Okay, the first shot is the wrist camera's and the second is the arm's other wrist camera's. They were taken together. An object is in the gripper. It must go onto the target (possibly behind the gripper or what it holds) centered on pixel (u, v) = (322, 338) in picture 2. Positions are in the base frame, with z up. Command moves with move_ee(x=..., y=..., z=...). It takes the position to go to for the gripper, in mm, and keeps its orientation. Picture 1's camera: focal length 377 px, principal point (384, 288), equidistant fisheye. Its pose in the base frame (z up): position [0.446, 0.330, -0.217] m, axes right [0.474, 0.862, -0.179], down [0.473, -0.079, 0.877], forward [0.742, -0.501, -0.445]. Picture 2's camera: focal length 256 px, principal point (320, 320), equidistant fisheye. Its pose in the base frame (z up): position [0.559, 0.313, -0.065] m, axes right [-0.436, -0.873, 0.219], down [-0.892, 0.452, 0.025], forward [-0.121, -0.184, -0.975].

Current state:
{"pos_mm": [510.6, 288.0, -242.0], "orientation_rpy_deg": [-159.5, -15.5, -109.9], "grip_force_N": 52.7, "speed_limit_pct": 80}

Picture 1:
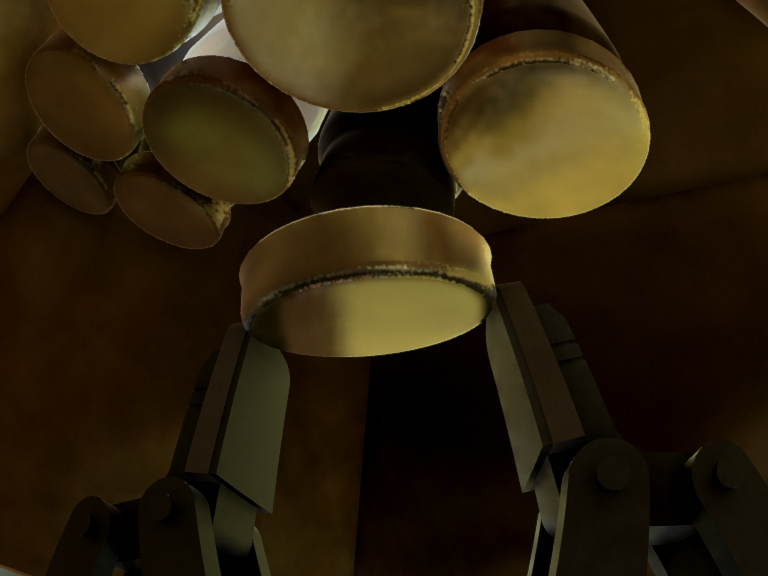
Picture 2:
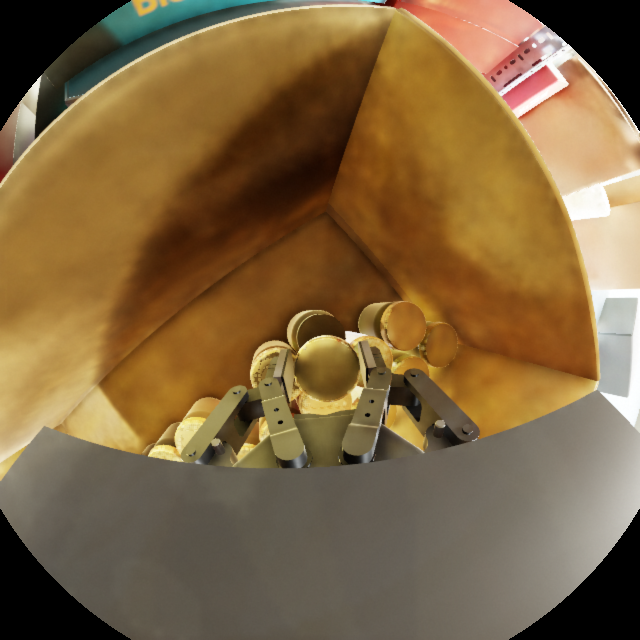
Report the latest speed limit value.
80%
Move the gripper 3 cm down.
move_ee(x=510.6, y=288.0, z=-272.0)
